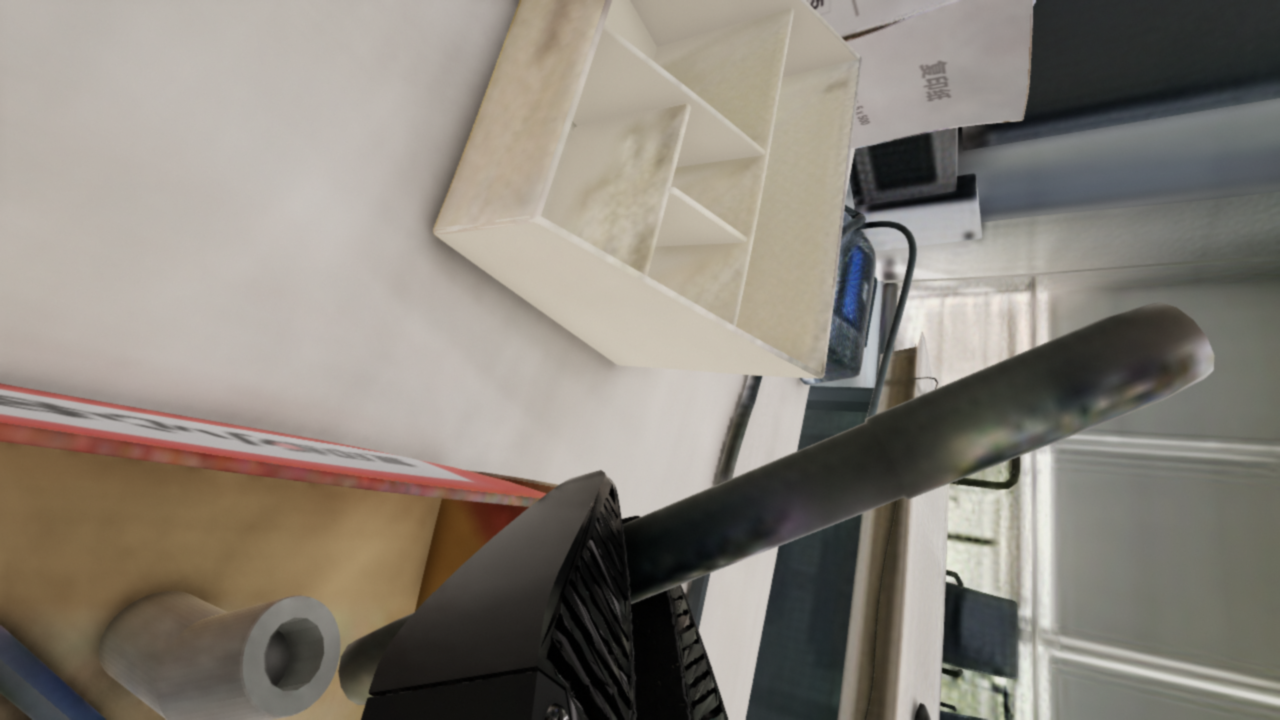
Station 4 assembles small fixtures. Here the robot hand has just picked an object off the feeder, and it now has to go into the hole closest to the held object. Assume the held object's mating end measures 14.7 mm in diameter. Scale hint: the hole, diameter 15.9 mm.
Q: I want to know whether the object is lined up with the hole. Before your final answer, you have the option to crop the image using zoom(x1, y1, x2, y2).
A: zoom(230, 530, 420, 720)
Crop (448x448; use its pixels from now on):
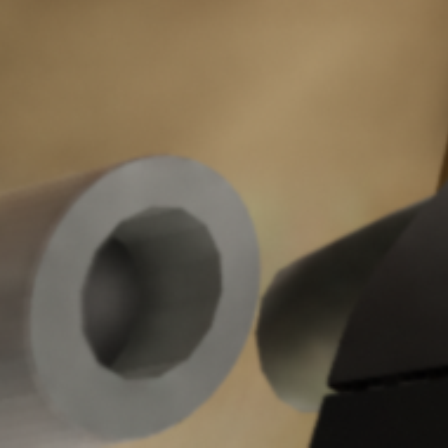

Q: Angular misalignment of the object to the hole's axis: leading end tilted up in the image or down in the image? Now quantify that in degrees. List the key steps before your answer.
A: Leading end at [300, 338]
10 mm back along its center line: [386, 303]
If it were straight, that would be at [383, 322]
The difference has a component of 18.1 px up in the image
At about 11.95 px/mm, that's 18.1 / 11.95 = 1.5 mm
Its rear end leans asin(1.5 / 10) = 9° that way, so its leading end points down in the image
So: down, 9°

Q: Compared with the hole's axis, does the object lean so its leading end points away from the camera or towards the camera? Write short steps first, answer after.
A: Leading end at [300, 338]
10 mm back along its center line: [386, 303]
If it were straight, that would be at [383, 322]
The difference has a component of 5.0 px away from the camera
At about 8.39 px/mm, that's 5.0 / 8.39 = 0.6 mm
Its rear end leans asin(0.6 / 10) = 3° that way, so its leading end points towards the camera
So: towards

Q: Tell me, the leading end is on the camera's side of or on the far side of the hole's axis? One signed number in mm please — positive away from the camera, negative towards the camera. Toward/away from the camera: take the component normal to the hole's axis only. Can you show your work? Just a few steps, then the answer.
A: Leading end at [300, 338], hole at [154, 290]
Gap along the axis ≈ 19.6 mm
Pushed straight in, it lands at [148, 367]
Its miss has a component of 4.2 px towards the camera
Scale that way ≈ 9.29 px/mm
Offset = 4.2 / 9.29 = 0.5 mm
So: -0.5
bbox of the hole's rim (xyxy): [81, 206, 221, 379]
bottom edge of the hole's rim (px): [152, 379]
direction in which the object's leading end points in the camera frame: [-0.89, 0.42, 0.18]
